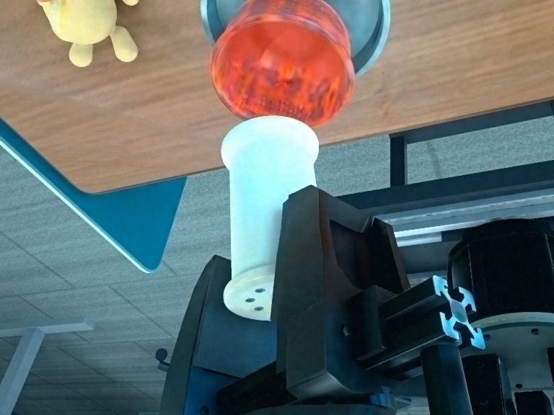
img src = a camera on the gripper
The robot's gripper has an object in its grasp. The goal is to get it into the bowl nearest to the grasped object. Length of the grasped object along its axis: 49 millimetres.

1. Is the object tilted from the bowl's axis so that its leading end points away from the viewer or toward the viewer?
toward
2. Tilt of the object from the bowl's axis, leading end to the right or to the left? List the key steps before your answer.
Leading end at [270, 148]
30 mm back along its center line: [276, 234]
If it were straight, that would be at [254, 229]
The difference has a component of 23.4 px to the right
At about 3.72 px/mm, that's 23.4 / 3.72 = 6.3 mm
Its tail end leans asin(6.3 / 30) = 12° that way, so its leading end points to the left
=> left
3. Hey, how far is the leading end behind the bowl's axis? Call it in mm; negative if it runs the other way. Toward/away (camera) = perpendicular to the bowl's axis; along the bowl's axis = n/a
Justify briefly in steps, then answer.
Leading end at [270, 148], bowl at [280, 81]
Gap along the axis ≈ 25.2 mm
Pushed straight in, it lands at [280, 94]
Its miss has a component of 12.6 px away from the viewer
Scale that way ≈ 2.4 px/mm
Offset = 12.6 / 2.4 = 5.2 mm
=> 5.2
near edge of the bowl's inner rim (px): [291, 24]
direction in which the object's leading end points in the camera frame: [-0.07, -0.83, 0.55]
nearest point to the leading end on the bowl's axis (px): [269, 136]
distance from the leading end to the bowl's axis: 5.3 mm
